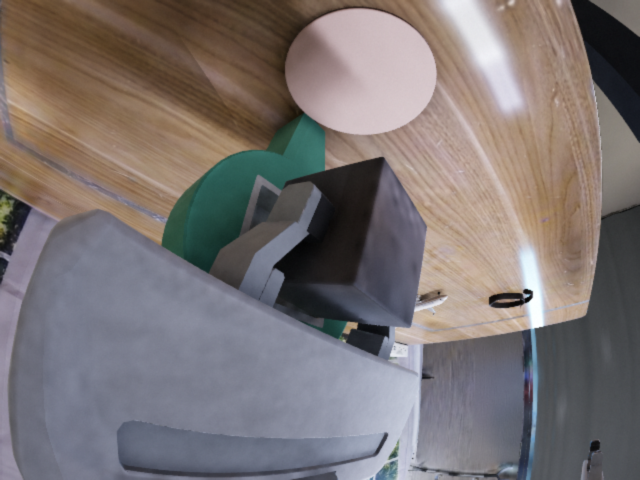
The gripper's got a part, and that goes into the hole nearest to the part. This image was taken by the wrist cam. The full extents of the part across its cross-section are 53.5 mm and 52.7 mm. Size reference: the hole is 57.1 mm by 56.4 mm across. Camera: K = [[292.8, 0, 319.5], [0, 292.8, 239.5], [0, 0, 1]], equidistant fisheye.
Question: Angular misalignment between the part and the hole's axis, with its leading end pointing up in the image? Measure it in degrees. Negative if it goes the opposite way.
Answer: 10

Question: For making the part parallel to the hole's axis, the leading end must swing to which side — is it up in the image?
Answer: No
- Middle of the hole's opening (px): [290, 253]
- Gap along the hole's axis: 0.008 m
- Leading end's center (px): [301, 252]
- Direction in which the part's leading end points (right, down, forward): [-0.77, 0.06, 0.64]
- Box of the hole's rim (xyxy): [235, 184, 329, 319]
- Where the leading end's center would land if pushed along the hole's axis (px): [290, 255]

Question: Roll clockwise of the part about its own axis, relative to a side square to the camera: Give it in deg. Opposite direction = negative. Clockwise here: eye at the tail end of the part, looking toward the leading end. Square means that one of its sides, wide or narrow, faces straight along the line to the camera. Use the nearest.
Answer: 30

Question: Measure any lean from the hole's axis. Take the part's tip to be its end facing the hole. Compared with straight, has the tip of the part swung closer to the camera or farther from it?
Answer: farther

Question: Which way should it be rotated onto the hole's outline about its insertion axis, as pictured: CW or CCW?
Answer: CCW

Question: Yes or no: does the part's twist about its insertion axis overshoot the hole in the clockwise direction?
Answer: Yes
